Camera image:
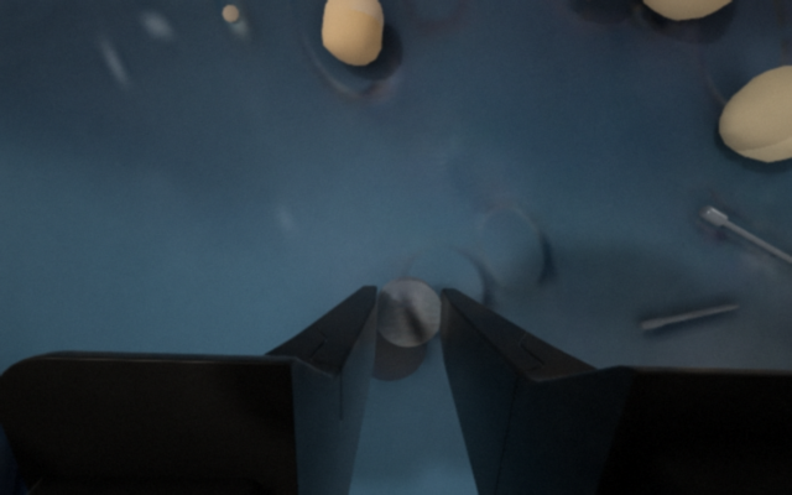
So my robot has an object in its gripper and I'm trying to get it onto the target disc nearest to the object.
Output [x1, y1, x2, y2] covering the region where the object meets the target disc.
[200, 145, 550, 495]
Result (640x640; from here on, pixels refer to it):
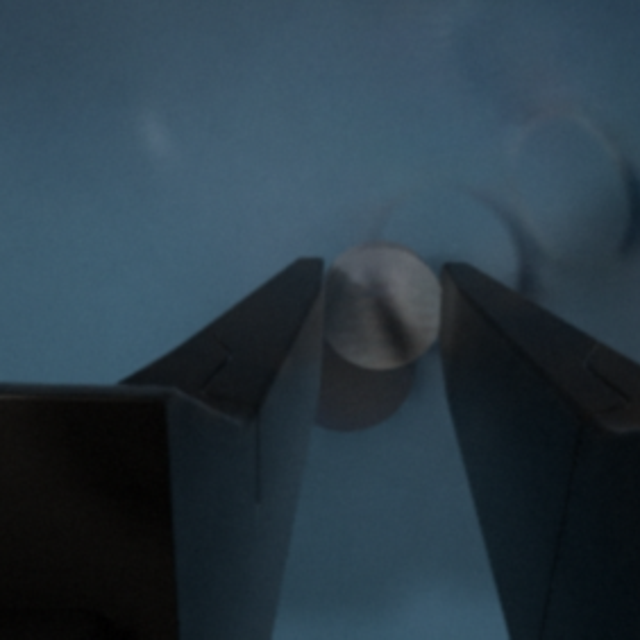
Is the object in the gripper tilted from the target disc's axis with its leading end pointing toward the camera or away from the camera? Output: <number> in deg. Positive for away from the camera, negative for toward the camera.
-2
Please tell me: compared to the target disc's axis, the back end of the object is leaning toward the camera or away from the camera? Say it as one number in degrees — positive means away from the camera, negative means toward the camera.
2
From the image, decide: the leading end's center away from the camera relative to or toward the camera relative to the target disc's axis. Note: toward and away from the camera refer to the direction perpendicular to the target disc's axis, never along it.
Toward
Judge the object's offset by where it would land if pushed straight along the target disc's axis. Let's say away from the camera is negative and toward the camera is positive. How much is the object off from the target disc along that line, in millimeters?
+21 mm
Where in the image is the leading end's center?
[379, 298]
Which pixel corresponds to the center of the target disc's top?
[346, 364]
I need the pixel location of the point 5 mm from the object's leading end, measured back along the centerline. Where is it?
[381, 307]
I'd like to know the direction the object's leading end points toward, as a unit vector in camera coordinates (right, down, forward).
[-0.04, -0.12, 0.99]
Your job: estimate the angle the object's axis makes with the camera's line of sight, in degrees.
17°
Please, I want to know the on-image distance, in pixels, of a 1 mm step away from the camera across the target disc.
4.5
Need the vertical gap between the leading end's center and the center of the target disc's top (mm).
30 mm
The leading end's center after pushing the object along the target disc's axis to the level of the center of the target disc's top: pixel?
[371, 263]
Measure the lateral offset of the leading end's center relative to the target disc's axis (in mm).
23 mm
